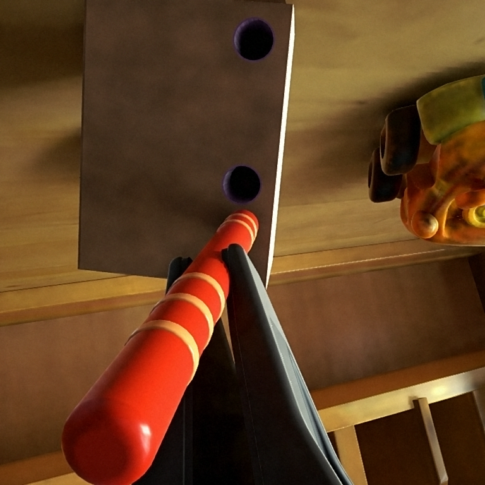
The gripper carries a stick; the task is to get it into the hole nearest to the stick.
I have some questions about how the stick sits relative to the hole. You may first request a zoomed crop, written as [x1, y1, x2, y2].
[100, 120, 300, 320]
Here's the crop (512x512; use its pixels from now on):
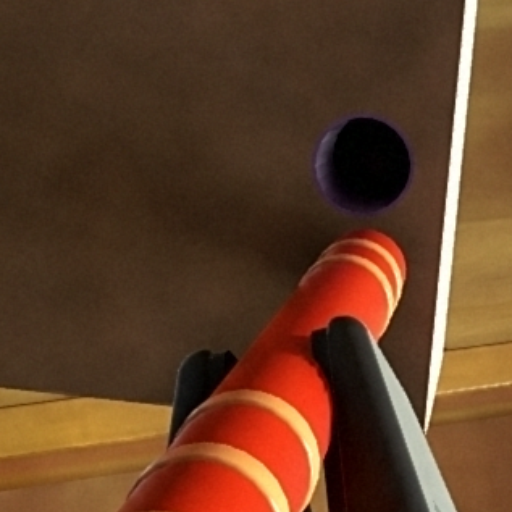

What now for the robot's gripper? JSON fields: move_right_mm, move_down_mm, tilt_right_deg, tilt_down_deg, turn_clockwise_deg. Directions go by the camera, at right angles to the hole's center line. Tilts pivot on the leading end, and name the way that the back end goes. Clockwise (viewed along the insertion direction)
{"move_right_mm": -0.6, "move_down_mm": -8.8, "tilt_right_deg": 1, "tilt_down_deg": -3, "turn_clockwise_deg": 0}
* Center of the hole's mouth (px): [362, 165]
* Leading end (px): [366, 266]
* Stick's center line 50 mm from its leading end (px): [251, 451]
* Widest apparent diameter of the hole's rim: 96 px
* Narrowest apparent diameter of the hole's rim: 94 px
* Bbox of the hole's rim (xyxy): [315, 117, 410, 213]
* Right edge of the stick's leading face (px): [407, 267]

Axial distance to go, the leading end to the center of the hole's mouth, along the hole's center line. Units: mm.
Unclear from nearly end-on: probably 0 to 6 mm. A look from the side would help.
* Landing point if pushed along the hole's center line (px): [368, 263]
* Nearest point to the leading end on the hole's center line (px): [360, 167]
